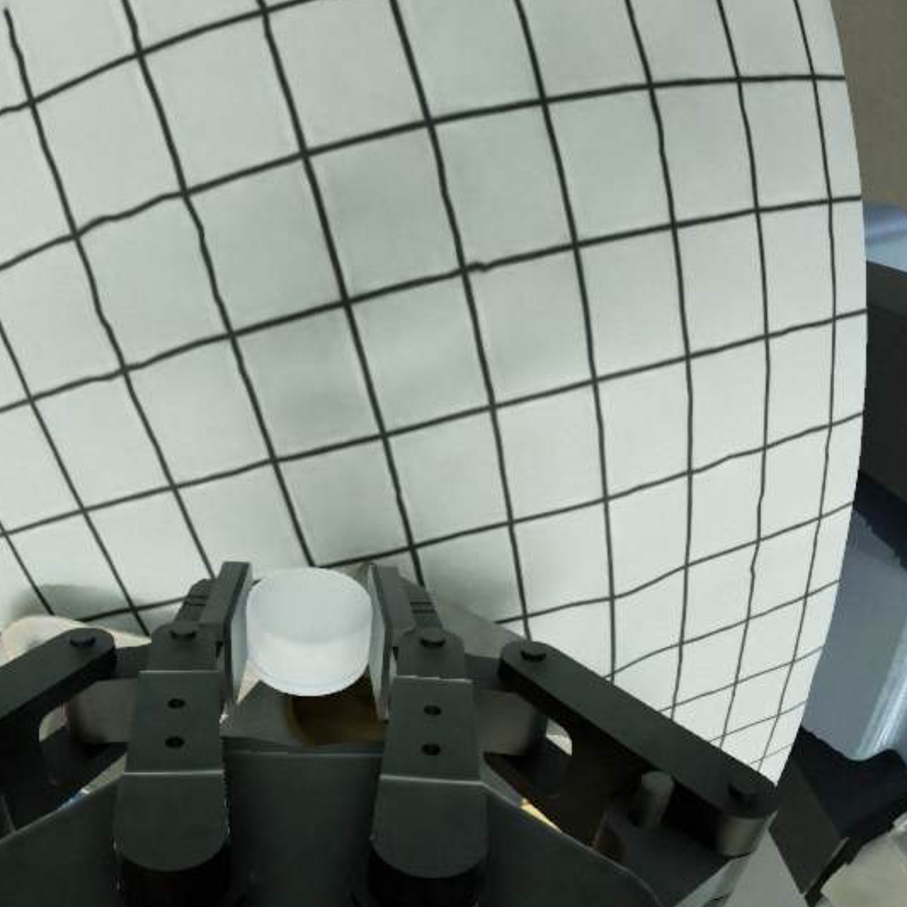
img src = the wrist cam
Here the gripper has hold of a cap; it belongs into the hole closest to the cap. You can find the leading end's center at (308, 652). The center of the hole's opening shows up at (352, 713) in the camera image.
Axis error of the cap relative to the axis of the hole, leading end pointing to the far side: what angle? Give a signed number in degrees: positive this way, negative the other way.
+5
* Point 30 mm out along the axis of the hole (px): (391, 634)
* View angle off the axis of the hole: 45°
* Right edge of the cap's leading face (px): (366, 666)
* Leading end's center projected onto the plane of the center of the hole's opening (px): (292, 691)
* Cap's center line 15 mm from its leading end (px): (309, 607)
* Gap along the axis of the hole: 15.0 mm
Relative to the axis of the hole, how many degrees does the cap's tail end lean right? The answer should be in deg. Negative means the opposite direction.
-14
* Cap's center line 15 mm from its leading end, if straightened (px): (325, 608)
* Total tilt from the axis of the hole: 15°
